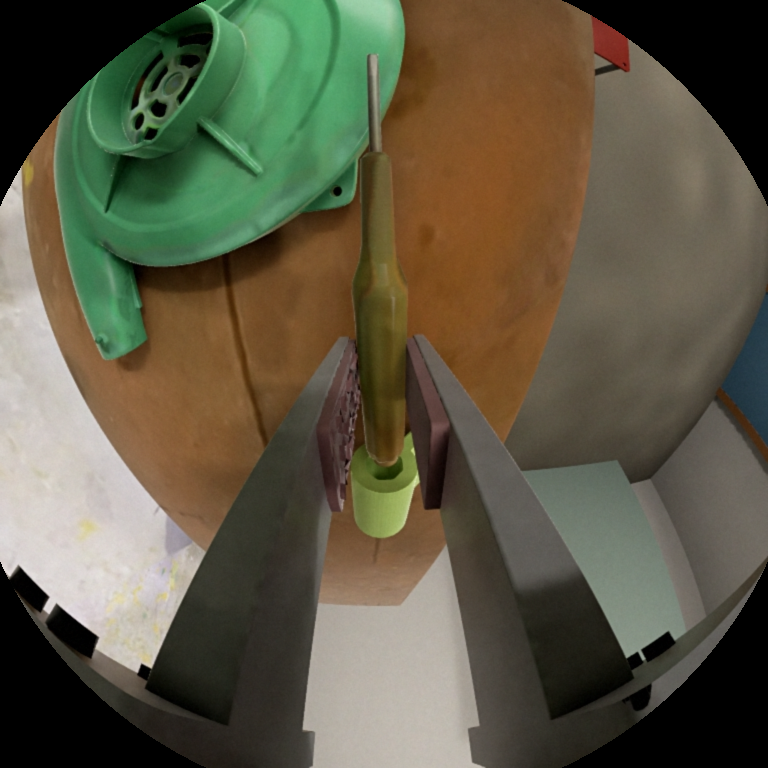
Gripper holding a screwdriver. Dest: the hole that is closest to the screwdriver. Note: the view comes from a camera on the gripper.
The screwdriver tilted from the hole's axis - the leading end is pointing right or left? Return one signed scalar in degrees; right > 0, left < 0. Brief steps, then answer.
Leading end at (385, 460)
50 mm back along its center line: (381, 346)
If it were straight, that would be at (393, 355)
The difference has a component of 12.7 px left
At about 3.36 px/mm, that's 12.7 / 3.36 = 3.8 mm
Its rear end leans asin(3.8 / 50) = 4° that way, so its leading end points right
Answer: +4
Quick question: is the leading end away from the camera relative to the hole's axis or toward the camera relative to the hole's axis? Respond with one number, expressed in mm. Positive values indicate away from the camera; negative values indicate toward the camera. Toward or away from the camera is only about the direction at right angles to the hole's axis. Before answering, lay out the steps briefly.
Leading end at (385, 460), hole at (384, 464)
Gap along the axis ≈ 8.1 mm
Pushed straight in, it lands at (384, 471)
Its miss has a component of 6.9 px toward the camera
Scale that way ≈ 1.88 px/mm
Offset = 6.9 / 1.88 = 3.7 mm
Answer: -3.7
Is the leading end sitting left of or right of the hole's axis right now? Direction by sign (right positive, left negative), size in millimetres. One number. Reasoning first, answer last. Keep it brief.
Leading end at (385, 460), hole at (384, 464)
Gap along the axis ≈ 8.1 mm
Pushed straight in, it lands at (384, 471)
Its miss has a component of 0.6 px right
Scale that way ≈ 2.32 px/mm
Offset = 0.6 / 2.32 = 0.3 mm
Answer: +0.3
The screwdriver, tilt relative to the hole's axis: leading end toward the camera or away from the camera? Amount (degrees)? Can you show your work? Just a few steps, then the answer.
If it were straight, the screwdriver would be seen about 37° from end-on
It's seen about 43° from end-on
Its rear end leans 43 - 37 = 6° away from the camera, so its leading end points toward the camera
Answer: Toward, 6°
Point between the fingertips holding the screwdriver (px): (382, 366)
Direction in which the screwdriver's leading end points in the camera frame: [0.03, 0.84, 0.54]
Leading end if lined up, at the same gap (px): (385, 453)
